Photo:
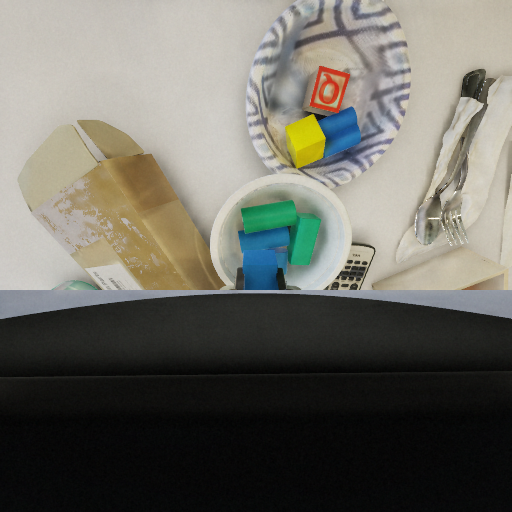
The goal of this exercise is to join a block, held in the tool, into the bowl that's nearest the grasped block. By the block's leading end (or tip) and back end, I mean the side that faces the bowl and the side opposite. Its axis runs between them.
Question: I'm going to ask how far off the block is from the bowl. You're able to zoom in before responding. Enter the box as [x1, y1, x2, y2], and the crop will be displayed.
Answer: [140, 70, 430, 360]
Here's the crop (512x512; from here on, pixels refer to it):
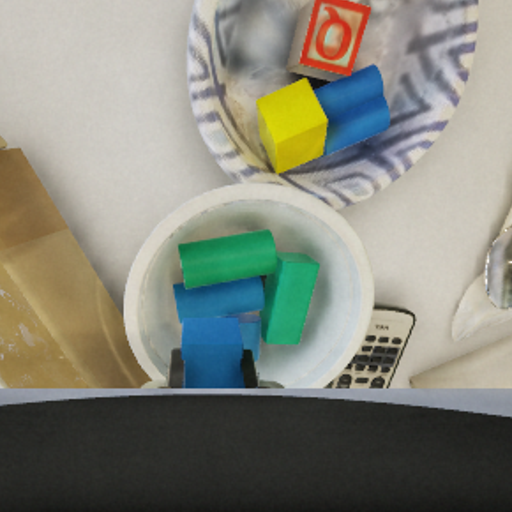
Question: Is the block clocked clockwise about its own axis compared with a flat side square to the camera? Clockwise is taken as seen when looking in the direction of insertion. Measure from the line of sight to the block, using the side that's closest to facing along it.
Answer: Yes
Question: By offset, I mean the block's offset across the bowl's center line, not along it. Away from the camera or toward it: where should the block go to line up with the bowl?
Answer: Toward it
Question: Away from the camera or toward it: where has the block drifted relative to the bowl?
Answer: Away from it
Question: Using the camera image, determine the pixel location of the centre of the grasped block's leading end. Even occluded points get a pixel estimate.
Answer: [209, 363]
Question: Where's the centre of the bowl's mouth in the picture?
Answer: [248, 316]
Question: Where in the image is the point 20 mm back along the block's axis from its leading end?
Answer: [210, 383]
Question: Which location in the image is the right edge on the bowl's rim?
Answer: [360, 293]
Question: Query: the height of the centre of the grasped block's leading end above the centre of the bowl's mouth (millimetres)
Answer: 26.2 mm
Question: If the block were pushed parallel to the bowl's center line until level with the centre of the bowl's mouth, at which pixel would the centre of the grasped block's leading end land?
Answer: [207, 341]
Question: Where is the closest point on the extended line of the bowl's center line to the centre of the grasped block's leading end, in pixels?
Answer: [255, 335]
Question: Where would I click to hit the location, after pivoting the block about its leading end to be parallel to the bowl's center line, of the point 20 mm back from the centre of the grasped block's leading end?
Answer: [211, 383]
